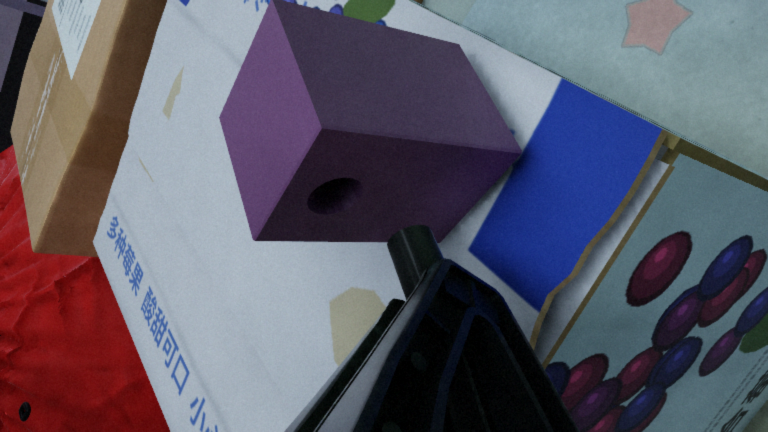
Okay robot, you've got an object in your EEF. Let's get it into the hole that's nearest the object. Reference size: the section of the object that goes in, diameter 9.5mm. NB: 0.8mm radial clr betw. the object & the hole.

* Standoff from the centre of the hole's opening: 1.03 cm
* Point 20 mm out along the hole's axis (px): (368, 286)
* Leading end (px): (409, 238)
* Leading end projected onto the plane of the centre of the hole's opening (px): (391, 196)
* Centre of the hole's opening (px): (335, 196)
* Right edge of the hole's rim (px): (362, 185)
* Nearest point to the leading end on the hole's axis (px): (351, 240)
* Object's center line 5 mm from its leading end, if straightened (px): (418, 259)
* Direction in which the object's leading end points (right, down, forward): [-0.31, -0.80, 0.51]

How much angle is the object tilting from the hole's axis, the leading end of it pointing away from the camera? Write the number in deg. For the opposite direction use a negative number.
0

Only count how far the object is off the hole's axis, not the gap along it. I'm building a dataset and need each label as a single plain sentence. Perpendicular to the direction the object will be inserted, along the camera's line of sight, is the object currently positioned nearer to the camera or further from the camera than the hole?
It is positioned further from the camera.

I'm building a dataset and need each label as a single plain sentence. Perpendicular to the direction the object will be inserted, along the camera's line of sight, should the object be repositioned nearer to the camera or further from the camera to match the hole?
It should be repositioned nearer to the camera.
